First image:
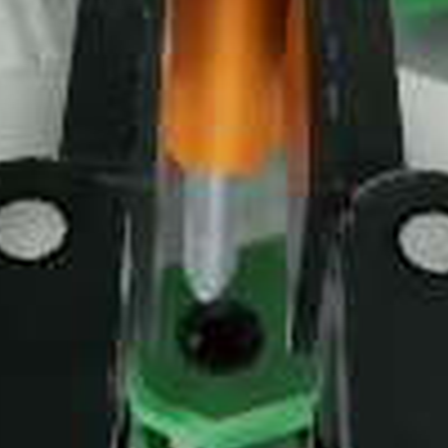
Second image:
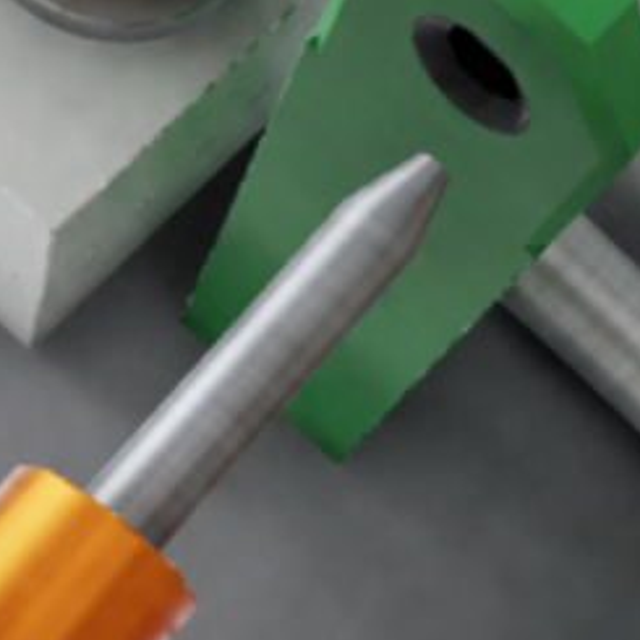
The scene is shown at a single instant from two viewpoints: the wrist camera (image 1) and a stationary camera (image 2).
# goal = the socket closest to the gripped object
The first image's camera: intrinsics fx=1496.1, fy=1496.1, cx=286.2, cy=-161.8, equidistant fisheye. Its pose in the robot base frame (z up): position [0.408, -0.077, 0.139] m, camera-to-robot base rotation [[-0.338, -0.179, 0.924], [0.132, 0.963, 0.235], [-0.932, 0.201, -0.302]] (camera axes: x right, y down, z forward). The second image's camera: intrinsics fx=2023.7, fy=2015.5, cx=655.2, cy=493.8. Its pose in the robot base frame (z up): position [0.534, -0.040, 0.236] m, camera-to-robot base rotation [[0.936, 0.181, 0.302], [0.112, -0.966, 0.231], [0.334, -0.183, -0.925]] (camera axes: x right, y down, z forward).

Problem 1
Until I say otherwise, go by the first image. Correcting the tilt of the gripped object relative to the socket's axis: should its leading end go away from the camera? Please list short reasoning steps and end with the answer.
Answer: If it were straight, the gripped object would be seen about 28° from end-on
It's seen about 31° from end-on
Its rear end leans 31 - 28 = 3° away from the camera, so its leading end points towards the camera
Answer: yes

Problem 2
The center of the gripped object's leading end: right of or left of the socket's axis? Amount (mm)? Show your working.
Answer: Leading end at [207, 291], socket at [219, 336]
Gap along the axis ≈ 7.4 mm
Pushed straight in, it lands at [205, 319]
Its miss has a component of 15.1 px left
Scale that way ≈ 8.38 px/mm
Offset = 15.1 / 8.38 = 1.8 mm
Answer: 1.8 mm left

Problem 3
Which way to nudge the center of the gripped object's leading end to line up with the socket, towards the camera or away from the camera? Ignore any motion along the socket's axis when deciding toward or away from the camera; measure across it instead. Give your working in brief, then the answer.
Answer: The first image: leading end at [207, 291], socket at [219, 336]
The second image: leading end at [433, 168], socket at [471, 76]
Let g be the gap along the axis, d the offset away from the first image's camera, and s the offset to the right in the first image
s ≈ -1.8 mm
In the first image it looks 5.2 mm out along the axis: 0.44 g + 0.9 d + 0.01 s = 5.2
In the second image it looks 6.2 mm out along the axis: 0.9 g + 0.14 d + 0.42 s = 6.2
Solving: g = 7.4 mm, d = 2.2 mm
Answer: towards
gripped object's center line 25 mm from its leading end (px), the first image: [214, 166]
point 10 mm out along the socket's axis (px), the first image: [223, 298]
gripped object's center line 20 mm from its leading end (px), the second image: [244, 382]
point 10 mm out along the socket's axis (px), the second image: [376, 169]
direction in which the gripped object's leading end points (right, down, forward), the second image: [0.57, -0.75, 0.34]
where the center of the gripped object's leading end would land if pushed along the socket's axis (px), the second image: [502, 99]
